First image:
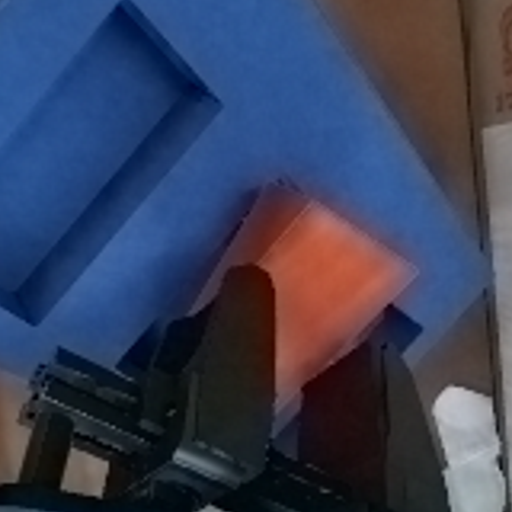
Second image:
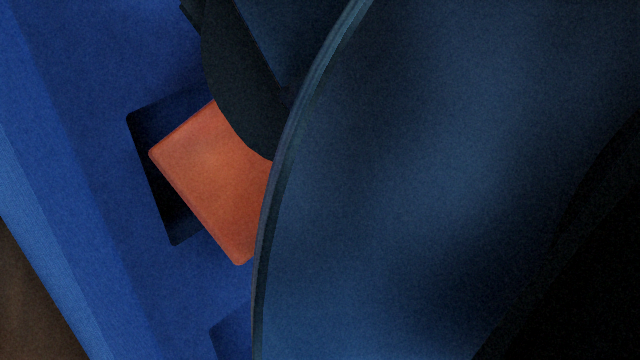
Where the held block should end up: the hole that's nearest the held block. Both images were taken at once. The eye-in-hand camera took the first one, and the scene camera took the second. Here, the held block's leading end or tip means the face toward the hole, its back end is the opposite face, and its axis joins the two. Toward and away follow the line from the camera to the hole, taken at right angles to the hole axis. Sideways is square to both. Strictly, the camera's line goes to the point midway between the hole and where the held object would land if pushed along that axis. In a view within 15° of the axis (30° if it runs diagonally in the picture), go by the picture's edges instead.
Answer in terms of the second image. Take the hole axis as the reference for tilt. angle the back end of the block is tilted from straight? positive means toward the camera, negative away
+11°
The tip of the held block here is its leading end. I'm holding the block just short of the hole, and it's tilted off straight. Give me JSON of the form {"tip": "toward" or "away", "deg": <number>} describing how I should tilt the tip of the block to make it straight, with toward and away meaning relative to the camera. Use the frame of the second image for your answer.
{"tip": "toward", "deg": 11}
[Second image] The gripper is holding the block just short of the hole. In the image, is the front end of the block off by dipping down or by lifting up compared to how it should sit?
down
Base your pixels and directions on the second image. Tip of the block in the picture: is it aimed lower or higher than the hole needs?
lower
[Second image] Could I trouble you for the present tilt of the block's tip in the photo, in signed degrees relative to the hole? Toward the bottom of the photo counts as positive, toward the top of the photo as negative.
+20°
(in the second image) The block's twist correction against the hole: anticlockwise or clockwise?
The twist correction is clockwise.
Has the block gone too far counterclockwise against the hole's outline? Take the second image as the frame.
Yes
